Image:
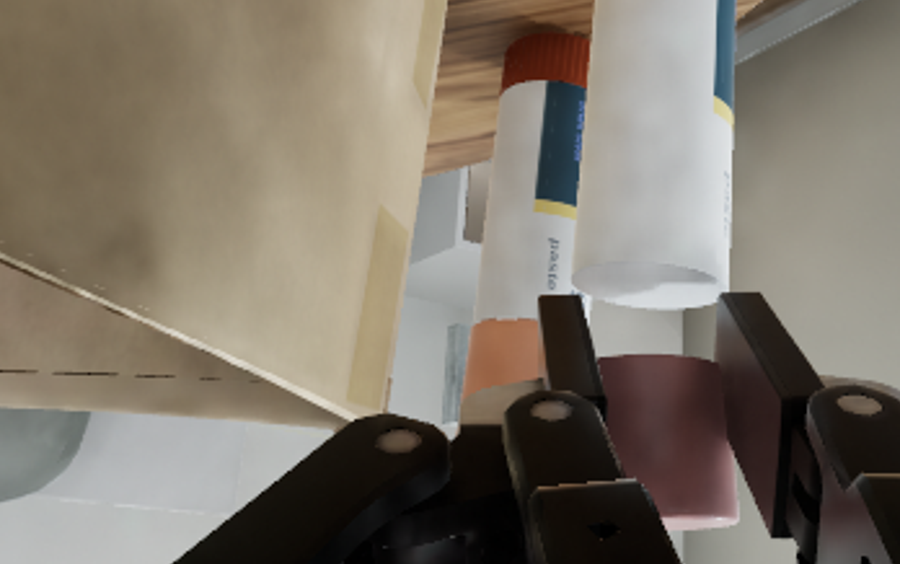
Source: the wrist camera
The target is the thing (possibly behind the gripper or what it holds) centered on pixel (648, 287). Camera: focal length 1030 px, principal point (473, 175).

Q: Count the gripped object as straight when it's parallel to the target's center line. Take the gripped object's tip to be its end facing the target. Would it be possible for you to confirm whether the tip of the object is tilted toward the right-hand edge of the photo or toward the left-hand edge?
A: It is tilted toward the left-hand edge.
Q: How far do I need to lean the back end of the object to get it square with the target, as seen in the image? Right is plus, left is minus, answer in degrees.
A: -6°
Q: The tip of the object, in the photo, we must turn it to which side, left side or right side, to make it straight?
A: right
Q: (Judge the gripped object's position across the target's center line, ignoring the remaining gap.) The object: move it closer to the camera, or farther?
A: Closer
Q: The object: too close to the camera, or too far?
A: Too far
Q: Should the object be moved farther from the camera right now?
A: No
